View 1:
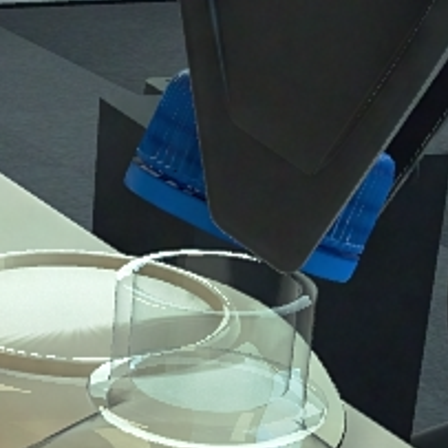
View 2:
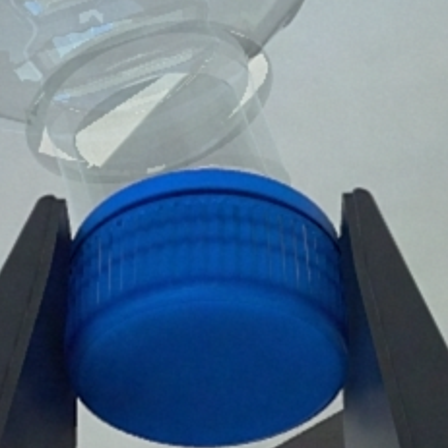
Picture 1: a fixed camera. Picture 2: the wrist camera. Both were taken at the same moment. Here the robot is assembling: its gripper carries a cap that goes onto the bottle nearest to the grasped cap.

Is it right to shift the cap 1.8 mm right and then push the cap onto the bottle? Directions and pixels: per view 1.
No. That move goes the wrong way. Swing the cap's back end 19° left and 11° towards the camera, pivoting on its leading end. Move the cap 1.8 mm left. Then slide it straight on.
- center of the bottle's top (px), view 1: (216, 280)
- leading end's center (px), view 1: (235, 230)
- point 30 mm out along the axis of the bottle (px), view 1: (237, 55)
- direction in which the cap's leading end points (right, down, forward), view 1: [-0.39, 0.90, 0.21]
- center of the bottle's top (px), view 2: (188, 219)
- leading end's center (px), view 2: (205, 264)
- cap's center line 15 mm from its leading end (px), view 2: (209, 369)
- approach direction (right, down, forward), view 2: [-0.29, -0.87, 0.39]
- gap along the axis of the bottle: 7.3 mm
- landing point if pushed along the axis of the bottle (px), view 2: (187, 212)
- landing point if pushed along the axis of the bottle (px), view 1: (230, 282)
